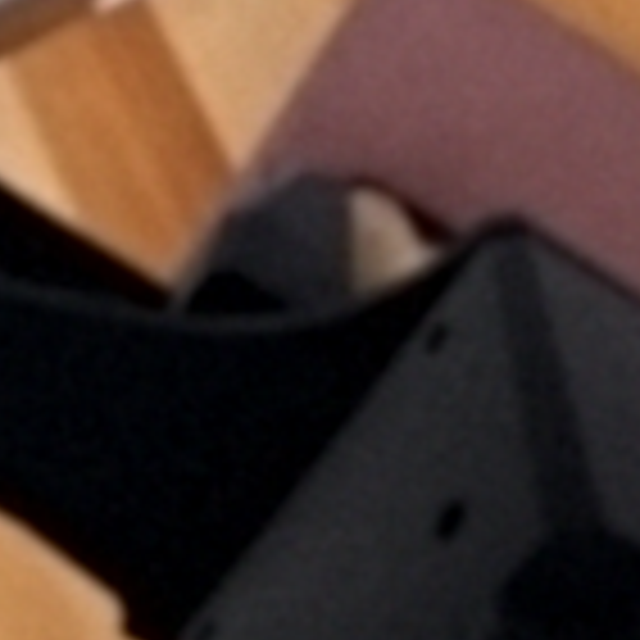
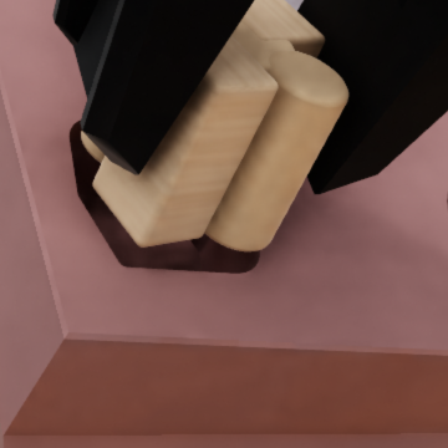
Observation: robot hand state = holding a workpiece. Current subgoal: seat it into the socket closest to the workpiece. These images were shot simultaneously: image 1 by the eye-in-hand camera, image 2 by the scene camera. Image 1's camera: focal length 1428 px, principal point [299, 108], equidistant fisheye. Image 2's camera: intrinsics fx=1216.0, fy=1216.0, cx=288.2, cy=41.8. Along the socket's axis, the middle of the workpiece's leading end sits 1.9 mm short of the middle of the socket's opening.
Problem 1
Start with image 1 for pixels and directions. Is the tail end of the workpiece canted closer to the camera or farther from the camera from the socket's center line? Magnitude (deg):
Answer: 6 deg closer

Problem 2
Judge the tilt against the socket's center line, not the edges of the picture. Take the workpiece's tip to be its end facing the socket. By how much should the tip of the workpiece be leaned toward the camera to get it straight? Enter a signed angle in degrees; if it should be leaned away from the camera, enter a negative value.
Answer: 6°

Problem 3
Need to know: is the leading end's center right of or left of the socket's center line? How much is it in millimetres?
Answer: 0.1 mm right

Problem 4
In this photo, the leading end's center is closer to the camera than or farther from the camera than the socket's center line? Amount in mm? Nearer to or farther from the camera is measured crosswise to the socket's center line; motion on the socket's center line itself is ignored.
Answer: 0.6 mm farther

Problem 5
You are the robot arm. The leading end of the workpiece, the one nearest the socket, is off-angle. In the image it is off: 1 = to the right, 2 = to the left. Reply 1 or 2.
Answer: 2

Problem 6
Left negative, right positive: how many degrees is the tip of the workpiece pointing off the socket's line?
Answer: -2°

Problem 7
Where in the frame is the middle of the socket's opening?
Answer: [370, 299]

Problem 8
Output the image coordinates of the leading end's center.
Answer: [372, 308]

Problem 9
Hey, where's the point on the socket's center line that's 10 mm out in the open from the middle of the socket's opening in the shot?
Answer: [374, 328]

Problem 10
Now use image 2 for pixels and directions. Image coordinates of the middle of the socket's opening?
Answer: [169, 194]

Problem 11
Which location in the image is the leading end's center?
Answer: [178, 188]

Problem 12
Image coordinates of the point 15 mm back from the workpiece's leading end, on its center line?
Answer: [220, 103]

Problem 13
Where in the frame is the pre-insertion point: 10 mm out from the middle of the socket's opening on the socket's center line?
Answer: [200, 145]

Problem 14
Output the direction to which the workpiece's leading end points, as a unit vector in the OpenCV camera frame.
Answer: [-0.41, 0.81, 0.41]

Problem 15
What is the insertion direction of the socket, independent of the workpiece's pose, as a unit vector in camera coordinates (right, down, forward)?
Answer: [-0.48, 0.74, 0.46]

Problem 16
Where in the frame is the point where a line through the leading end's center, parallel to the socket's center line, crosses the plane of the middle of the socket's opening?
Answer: [172, 197]

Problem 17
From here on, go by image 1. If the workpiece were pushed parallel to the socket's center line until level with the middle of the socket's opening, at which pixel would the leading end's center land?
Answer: [371, 303]

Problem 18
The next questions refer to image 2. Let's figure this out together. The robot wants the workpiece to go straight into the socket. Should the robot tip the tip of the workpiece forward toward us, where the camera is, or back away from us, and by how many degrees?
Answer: Back away from us, 4 degrees.

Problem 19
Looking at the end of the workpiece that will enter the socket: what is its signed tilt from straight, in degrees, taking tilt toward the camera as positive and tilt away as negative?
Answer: 4°
